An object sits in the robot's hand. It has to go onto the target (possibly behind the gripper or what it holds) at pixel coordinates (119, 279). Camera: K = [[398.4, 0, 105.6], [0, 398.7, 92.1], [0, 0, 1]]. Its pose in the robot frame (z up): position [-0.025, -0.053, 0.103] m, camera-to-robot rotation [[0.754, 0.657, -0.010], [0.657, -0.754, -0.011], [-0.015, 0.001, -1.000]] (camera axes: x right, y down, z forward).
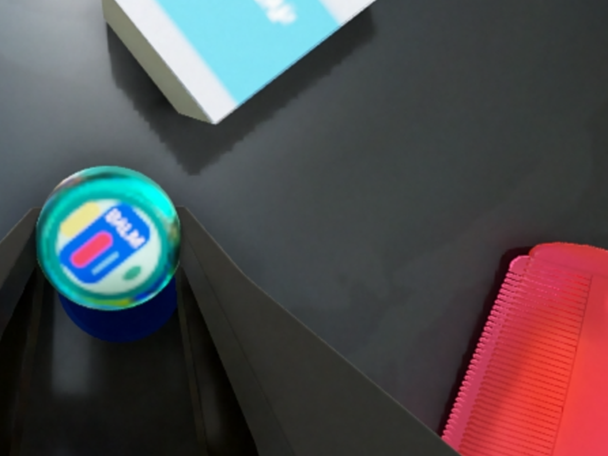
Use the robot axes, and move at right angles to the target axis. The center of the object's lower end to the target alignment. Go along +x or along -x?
+x

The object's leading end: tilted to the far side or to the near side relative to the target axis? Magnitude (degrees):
Near side, 11°

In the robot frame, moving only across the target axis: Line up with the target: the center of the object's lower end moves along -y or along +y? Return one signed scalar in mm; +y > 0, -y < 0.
-9.6

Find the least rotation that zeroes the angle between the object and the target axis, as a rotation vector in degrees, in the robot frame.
[-8, -7, 0]

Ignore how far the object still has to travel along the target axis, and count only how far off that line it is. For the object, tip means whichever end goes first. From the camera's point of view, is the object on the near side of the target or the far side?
The near side.

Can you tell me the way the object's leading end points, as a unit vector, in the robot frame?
[-0.12, 0.14, -0.98]

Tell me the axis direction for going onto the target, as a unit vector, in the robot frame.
[0.00, 0.00, -1.00]
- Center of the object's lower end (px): (108, 233)
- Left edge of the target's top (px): (55, 279)
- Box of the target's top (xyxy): [55, 216, 182, 342]
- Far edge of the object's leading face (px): (109, 295)
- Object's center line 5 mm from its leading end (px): (108, 244)
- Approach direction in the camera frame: [0.01, 0.00, 1.00]
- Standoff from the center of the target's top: 7.2 mm
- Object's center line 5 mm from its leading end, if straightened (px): (108, 240)
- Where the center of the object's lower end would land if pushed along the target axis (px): (108, 223)
